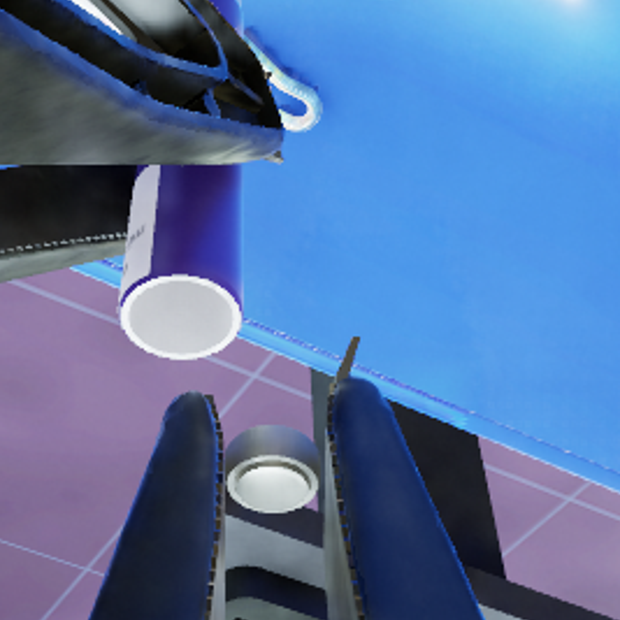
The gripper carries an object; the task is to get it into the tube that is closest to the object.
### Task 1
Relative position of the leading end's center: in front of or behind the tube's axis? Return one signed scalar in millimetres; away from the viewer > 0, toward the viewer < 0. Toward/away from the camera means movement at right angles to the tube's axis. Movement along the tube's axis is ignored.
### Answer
2.8
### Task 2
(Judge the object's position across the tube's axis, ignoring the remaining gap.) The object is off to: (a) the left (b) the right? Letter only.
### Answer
b
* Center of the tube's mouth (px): [181, 317]
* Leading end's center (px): [272, 453]
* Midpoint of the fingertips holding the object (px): [274, 430]
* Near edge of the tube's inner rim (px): [181, 280]
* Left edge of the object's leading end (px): [224, 451]
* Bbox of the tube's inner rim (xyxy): [128, 280, 232, 352]
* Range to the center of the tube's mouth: 11.6 cm
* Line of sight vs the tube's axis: 50°
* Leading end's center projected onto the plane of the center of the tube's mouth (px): [270, 339]
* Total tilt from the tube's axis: 1°
